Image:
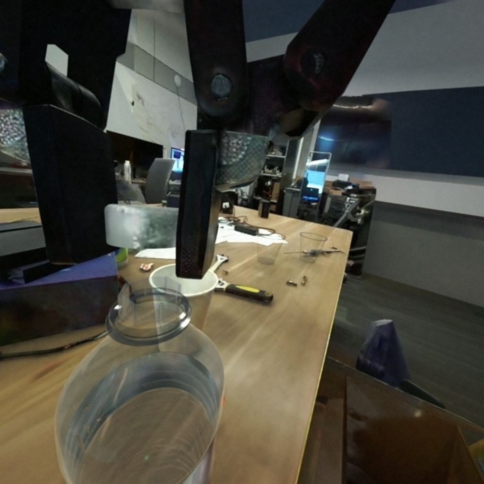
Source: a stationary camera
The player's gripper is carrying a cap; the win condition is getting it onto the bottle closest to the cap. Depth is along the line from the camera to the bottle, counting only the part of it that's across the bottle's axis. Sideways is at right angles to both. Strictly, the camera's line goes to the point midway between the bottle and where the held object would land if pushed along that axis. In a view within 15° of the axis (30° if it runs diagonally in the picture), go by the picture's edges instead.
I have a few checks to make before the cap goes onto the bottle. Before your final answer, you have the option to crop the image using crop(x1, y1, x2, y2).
crop(80, 190, 230, 340)
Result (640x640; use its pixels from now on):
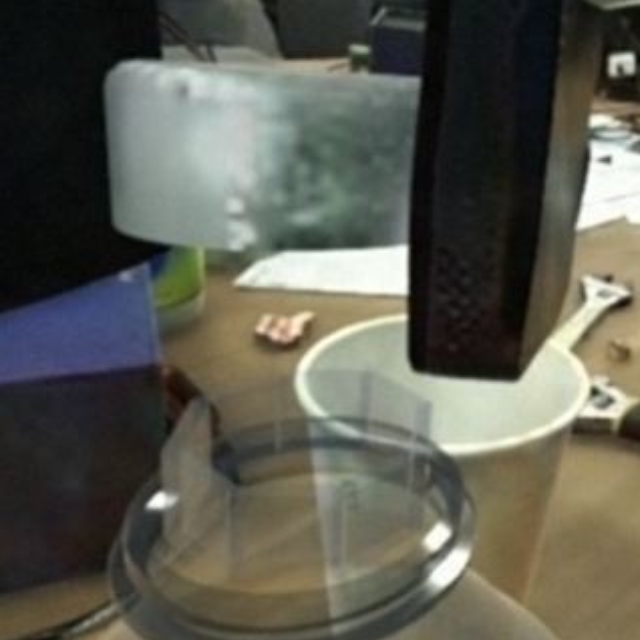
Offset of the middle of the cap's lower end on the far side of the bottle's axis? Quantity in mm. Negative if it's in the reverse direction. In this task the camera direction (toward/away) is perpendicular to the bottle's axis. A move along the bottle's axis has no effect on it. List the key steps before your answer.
Lower end at (307, 218), bottle at (308, 424)
Gap along the axis ≈ 18.4 mm
Pushed straight on, it lands at (304, 425)
Its miss has a component of 0.0 px away from the camera
Scale that way ≈ 6.2 px/mm
Offset = 0.0 / 6.2 = 0.0 mm
Final answer: 0.0
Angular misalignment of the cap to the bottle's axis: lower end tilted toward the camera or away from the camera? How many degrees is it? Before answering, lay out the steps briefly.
If it were straight, the cap would be seen about 71° from end-on
It's seen about 80° from end-on
Its upper end leans 80 - 71 = 9° away from the camera, so its lower end points toward the camera
Final answer: toward, 9°
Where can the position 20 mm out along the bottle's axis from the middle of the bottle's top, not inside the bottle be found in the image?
(312, 199)
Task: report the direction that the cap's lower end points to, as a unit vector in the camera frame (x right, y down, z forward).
[-0.07, 0.99, 0.15]
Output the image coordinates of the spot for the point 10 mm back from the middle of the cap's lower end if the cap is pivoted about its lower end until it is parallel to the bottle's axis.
(309, 92)
